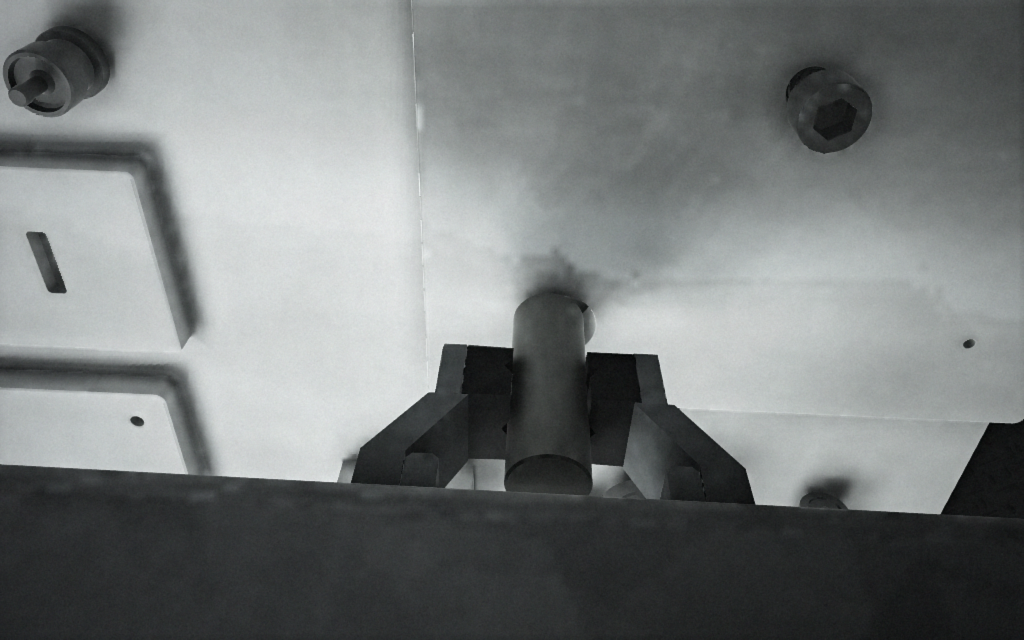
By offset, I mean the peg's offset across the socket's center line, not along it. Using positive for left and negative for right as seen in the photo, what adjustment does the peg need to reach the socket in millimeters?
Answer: -2.7 mm
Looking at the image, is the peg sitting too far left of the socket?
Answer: Yes
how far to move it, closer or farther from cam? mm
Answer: farther, 3.3 mm
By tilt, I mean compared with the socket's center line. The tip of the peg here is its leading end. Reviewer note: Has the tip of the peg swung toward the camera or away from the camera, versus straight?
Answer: The tip has swung 2.5° toward the camera.
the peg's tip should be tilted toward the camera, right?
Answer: no
